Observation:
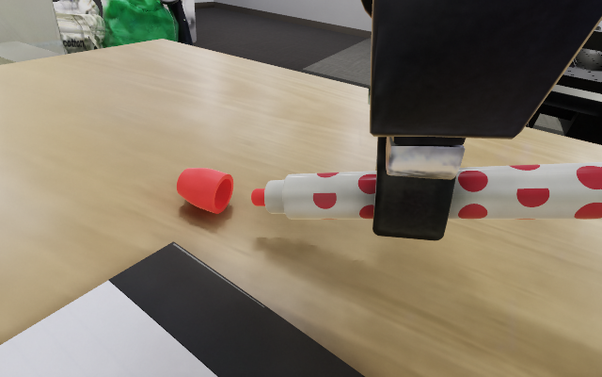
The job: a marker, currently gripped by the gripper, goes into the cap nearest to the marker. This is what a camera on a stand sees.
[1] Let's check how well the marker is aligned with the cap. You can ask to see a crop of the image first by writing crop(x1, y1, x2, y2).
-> crop(180, 110, 390, 320)
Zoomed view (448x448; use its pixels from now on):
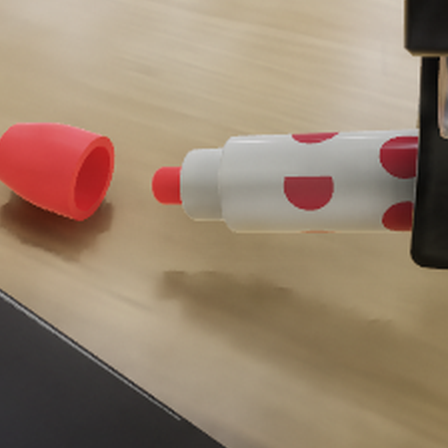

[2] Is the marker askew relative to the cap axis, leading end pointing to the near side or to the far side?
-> far side

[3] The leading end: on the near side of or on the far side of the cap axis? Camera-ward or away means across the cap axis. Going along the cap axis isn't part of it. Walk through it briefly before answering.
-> Leading end at (156, 185), cap at (92, 178)
Gap along the axis ≈ 15.7 mm
Pushed straight in, it lands at (81, 161)
Its miss has a component of 16.2 px to the near side
Scale that way ≈ 2.31 px/mm
Offset = 16.2 / 2.31 = 7.0 mm
Answer: near side

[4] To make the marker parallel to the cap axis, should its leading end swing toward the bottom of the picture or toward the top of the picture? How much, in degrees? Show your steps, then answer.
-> Leading end at (156, 185)
30 mm back along its center line: (316, 182)
If it were straight, that would be at (311, 235)
The difference has a component of 51.2 px toward the top of the picture
At about 5.8 px/mm, that's 51.2 / 5.8 = 8.8 mm
Its tail end leans asin(8.8 / 30) = 17° that way, so its leading end points toward the bottom of the picture
Answer: 17° up

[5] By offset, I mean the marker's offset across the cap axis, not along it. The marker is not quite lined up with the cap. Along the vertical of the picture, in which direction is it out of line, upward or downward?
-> Upward

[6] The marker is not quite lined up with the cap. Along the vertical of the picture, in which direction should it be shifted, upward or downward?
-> Downward
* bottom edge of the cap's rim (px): (81, 211)
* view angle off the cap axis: 65°
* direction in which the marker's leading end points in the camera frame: [-0.96, 0.03, 0.28]
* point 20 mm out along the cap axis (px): (184, 208)
